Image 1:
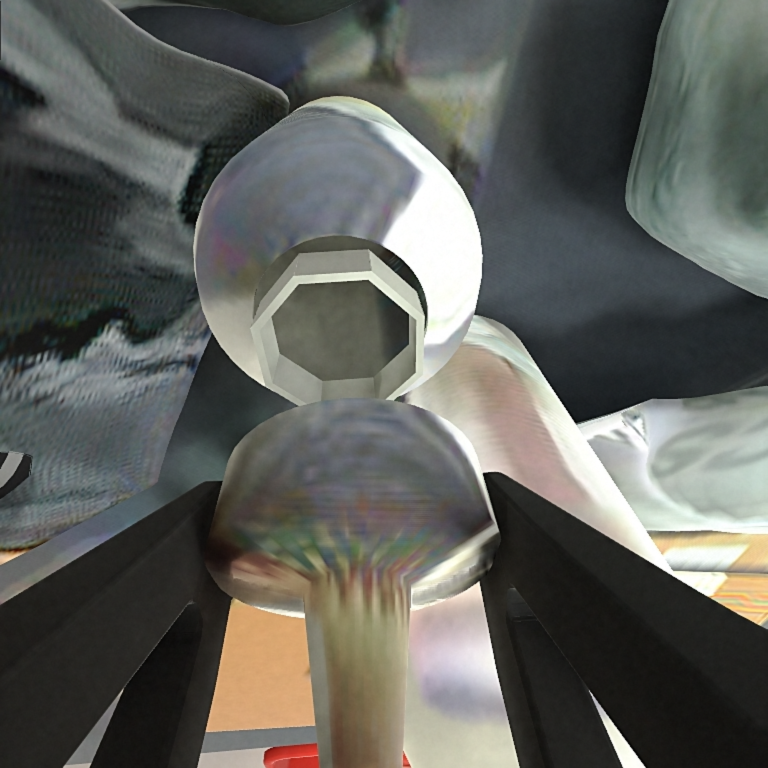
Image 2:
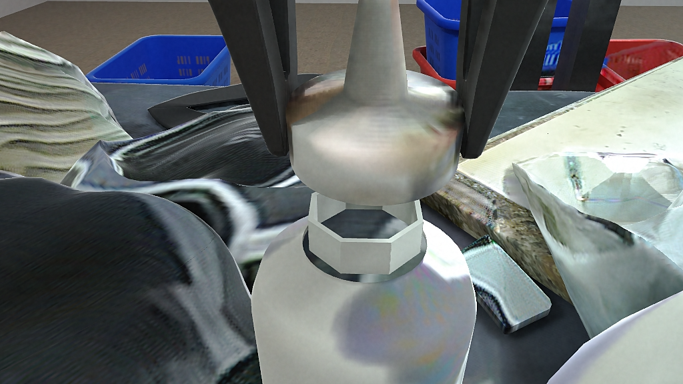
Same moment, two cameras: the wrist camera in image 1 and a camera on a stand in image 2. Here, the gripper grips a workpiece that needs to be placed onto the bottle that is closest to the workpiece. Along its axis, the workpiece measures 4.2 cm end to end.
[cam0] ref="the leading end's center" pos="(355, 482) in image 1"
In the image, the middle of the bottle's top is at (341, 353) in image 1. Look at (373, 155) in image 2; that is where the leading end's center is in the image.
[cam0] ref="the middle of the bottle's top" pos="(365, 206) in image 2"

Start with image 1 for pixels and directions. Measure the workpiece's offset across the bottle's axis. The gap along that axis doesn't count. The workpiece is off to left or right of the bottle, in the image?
Right
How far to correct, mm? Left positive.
2.3 mm
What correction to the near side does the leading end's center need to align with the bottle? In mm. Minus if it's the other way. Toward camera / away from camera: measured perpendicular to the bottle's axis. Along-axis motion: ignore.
9.9
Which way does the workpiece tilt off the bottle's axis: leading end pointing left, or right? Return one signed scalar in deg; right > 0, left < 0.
0
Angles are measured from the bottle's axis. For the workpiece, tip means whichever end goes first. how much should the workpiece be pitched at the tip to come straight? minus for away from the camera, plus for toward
-5°
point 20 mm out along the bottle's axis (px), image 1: (339, 430)
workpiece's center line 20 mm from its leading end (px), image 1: (358, 628)
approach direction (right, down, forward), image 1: [-0.07, -0.59, 0.80]
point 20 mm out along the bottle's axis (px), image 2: (366, 138)
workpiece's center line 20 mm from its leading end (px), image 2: (376, 71)
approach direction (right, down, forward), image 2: [0.01, 0.84, 0.54]
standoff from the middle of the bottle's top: 20.9 mm
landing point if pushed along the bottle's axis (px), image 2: (371, 229)
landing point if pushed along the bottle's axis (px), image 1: (353, 396)
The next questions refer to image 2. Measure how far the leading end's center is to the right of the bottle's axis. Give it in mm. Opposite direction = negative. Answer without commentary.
1.7
